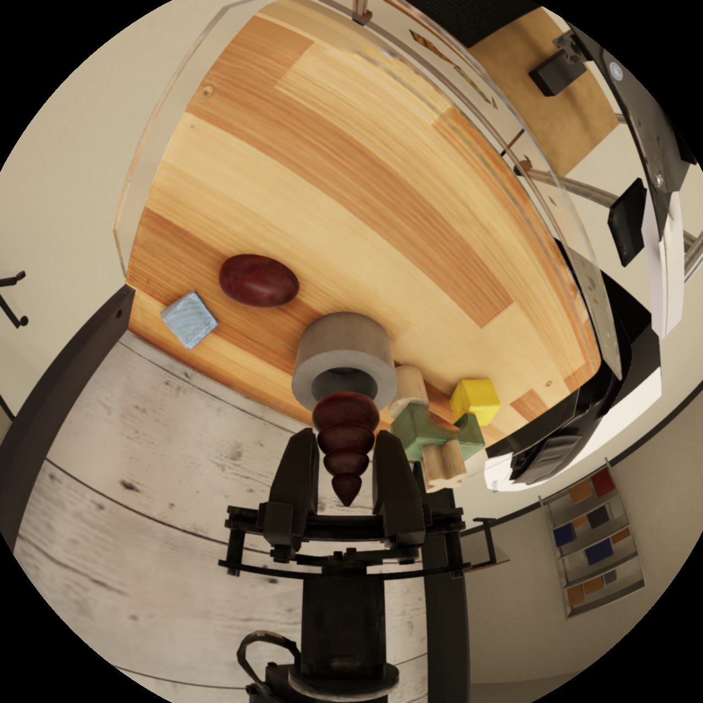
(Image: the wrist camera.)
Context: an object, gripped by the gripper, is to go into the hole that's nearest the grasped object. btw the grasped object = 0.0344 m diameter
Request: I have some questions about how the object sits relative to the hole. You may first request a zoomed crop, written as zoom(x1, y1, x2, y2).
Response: zoom(250, 330, 510, 590)
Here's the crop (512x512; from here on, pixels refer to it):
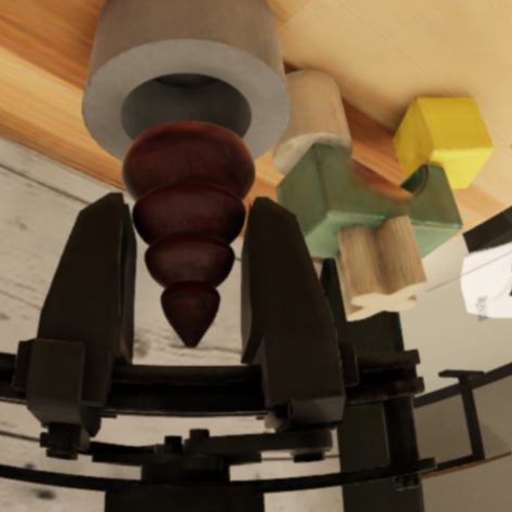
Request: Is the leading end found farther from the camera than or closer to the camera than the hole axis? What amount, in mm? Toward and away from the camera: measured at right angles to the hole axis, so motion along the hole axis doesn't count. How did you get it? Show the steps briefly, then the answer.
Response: Leading end at [188, 150], hole at [185, 119]
Gap along the axis ≈ 16.9 mm
Pushed straight in, it lands at [188, 103]
Its miss has a component of 16.4 px closer to the camera
Scale that way ≈ 2.26 px/mm
Offset = 16.4 / 2.26 = 7.3 mm
=> Closer, 7.3 mm
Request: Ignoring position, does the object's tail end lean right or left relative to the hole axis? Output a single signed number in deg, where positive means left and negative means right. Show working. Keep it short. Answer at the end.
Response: Leading end at [188, 150]
50 mm back along its center line: [191, 337]
If it were straight, that would be at [187, 333]
The difference has a component of 3.4 px right
At about 4.65 px/mm, that's 3.4 / 4.65 = 0.7 mm
Its tail end leans asin(0.7 / 50) = 1° that way, so its leading end points left
=> -1
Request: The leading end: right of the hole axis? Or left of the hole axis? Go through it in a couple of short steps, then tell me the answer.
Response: Leading end at [188, 150], hole at [185, 119]
Gap along the axis ≈ 16.9 mm
Pushed straight in, it lands at [188, 103]
Its miss has a component of 2.3 px right
Scale that way ≈ 3.44 px/mm
Offset = 2.3 / 3.44 = 0.7 mm
=> Right
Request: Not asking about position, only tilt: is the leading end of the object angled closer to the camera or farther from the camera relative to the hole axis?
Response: Closer
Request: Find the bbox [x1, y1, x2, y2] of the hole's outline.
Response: [120, 73, 251, 158]
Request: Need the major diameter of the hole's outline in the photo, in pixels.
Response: 131 px
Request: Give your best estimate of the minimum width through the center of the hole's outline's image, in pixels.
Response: 85 px
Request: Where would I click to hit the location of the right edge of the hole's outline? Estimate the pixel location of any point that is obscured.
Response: [251, 119]
